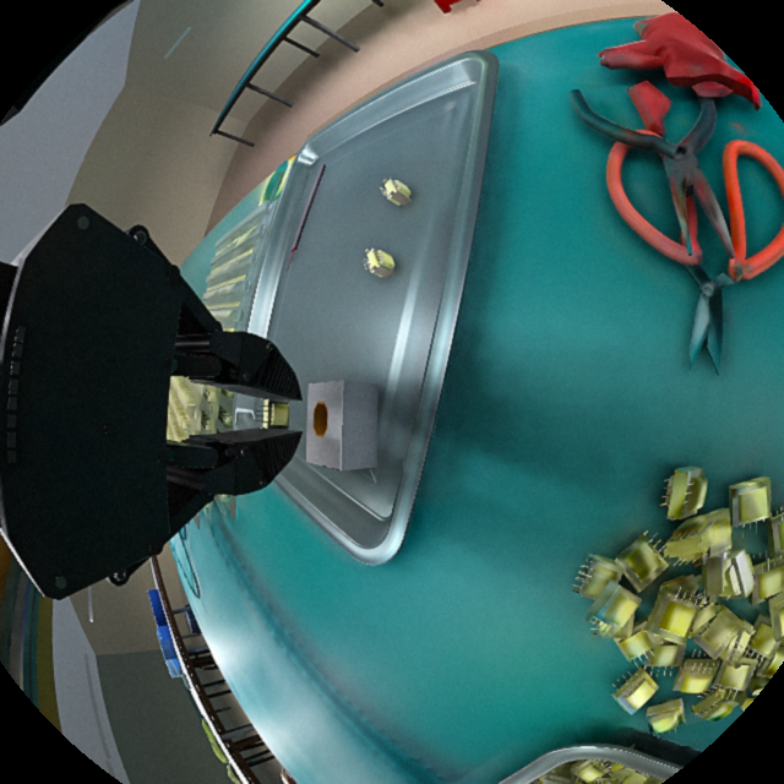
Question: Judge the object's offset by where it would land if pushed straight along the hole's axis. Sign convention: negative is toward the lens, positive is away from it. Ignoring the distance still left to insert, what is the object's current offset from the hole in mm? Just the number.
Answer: 7
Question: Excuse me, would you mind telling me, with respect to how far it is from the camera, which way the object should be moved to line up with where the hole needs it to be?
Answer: Nearer the camera
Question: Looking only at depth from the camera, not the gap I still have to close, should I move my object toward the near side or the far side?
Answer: Toward the near side.
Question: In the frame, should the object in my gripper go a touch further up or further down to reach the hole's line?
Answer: down
